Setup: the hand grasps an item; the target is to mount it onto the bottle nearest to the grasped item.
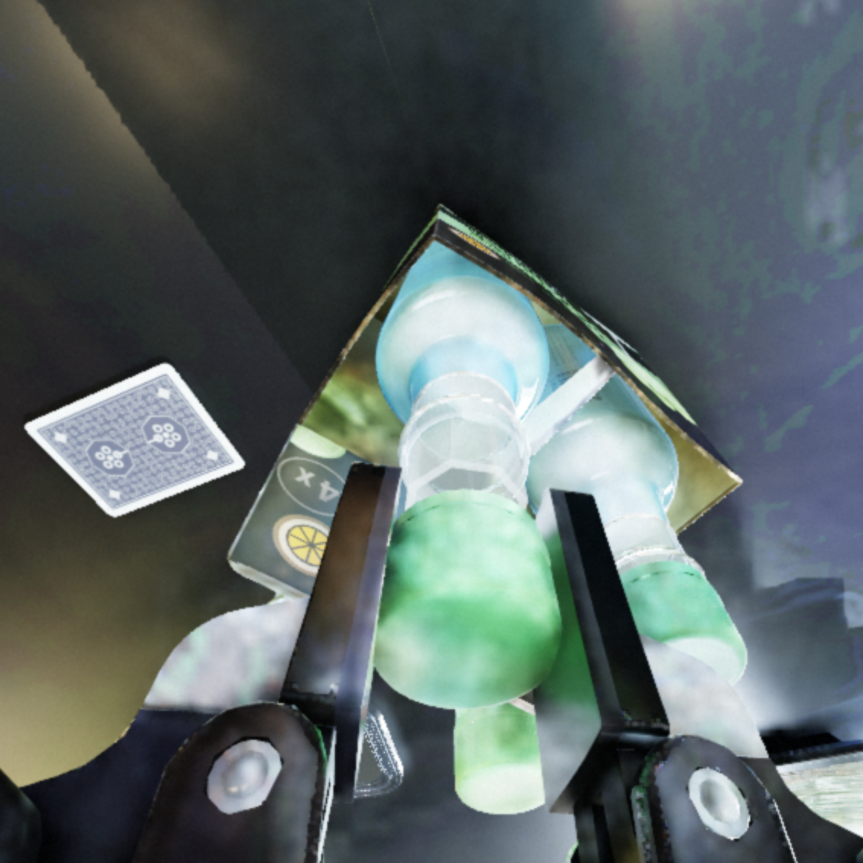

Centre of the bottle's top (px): (464, 512)
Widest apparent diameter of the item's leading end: 158 px
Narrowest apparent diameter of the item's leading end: 120 px
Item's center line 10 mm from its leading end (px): (465, 601)
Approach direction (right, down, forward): [-0.03, -0.50, 0.87]
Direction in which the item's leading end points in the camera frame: [-0.03, -0.50, 0.86]
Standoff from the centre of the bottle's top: 4.9 mm
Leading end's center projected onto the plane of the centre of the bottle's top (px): (464, 533)

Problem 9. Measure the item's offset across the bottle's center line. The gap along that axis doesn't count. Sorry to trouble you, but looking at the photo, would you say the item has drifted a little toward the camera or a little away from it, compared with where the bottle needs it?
away

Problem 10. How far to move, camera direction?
4.3 mm toward the camera.

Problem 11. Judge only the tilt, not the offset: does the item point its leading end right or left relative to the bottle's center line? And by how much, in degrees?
0°

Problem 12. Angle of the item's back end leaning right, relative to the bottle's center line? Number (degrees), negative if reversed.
0
